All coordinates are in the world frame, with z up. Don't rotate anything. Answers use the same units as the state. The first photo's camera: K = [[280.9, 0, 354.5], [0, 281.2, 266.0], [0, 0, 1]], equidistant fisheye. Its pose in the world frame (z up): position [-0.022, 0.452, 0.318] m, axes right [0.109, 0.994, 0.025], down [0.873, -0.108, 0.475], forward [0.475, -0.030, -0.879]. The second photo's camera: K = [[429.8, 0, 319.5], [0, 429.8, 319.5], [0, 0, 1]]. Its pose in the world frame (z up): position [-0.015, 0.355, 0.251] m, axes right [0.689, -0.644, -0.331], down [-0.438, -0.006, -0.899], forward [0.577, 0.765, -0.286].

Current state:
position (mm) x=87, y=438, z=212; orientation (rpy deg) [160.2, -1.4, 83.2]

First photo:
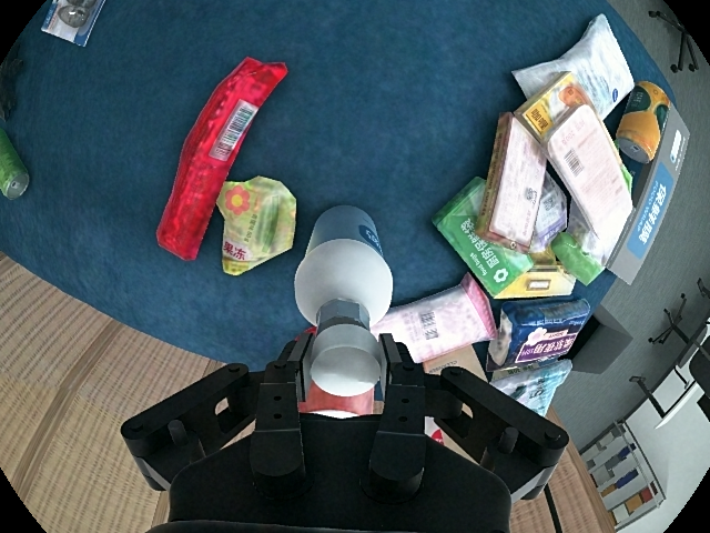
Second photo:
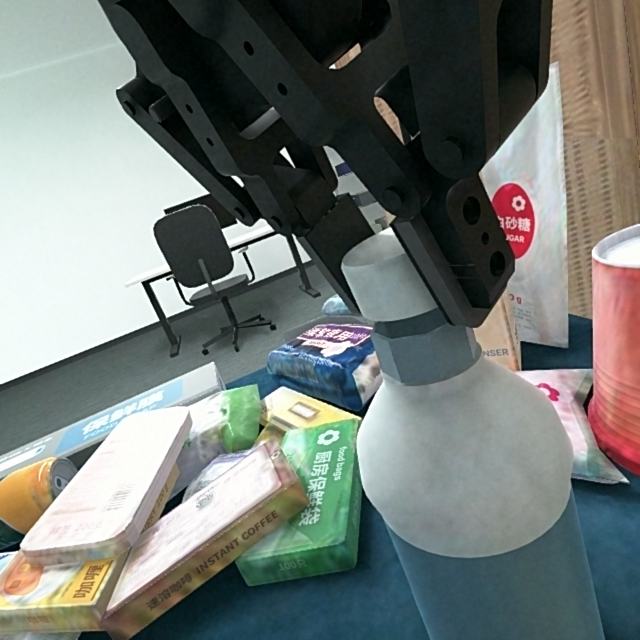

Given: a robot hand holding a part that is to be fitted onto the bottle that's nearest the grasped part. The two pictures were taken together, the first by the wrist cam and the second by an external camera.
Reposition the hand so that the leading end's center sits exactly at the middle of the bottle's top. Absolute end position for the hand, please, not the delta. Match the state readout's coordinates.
x=83, y=437, z=205
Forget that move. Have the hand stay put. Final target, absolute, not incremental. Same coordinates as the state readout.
x=87, y=438, z=212
